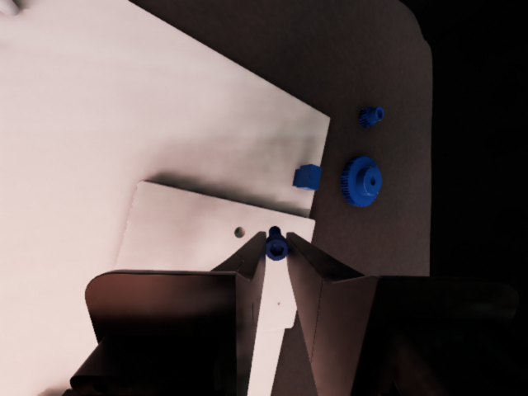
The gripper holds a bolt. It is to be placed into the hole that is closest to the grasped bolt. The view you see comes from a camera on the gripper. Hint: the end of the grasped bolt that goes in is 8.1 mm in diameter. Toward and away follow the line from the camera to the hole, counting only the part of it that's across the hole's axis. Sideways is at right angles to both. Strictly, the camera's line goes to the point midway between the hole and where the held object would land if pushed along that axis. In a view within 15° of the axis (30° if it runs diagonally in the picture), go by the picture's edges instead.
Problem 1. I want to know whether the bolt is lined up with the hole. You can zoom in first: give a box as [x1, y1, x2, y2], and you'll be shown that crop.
[220, 160, 340, 280]
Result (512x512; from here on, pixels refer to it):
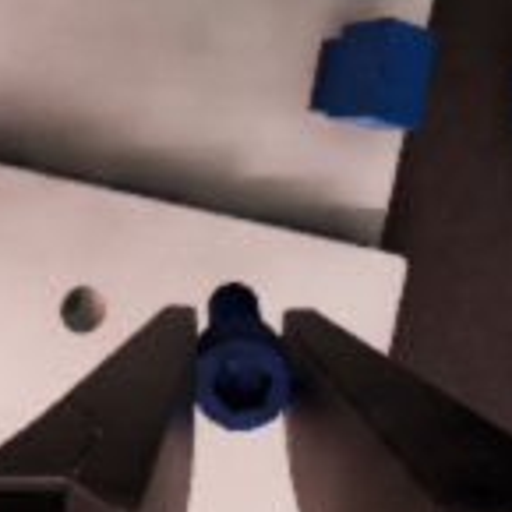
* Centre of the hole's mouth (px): [84, 309]
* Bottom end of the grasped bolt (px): [233, 305]
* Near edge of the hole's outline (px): [64, 299]
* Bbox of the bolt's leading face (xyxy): [207, 280, 258, 329]
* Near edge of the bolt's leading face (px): [212, 290]
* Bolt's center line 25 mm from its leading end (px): [240, 373]
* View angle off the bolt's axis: 20°
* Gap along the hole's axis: 31.7 mm
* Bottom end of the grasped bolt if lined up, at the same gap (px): [153, 355]
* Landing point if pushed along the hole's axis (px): [152, 270]
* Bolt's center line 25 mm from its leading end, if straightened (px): [327, 346]
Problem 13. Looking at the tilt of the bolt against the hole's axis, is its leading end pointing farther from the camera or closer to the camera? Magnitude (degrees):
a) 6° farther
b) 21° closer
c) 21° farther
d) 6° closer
c
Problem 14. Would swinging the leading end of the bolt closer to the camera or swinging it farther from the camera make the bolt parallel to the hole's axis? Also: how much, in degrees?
Closer, 21°
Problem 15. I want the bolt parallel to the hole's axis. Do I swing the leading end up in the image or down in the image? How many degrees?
Down, 20°
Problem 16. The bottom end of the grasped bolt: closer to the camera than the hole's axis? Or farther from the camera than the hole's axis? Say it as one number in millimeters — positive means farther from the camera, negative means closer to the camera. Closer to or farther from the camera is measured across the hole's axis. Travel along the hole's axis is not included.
8.7
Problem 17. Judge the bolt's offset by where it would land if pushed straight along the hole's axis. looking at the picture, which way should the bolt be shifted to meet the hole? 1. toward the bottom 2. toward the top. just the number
1
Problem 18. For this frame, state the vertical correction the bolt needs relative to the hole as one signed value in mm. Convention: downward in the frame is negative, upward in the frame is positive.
-12.5 mm
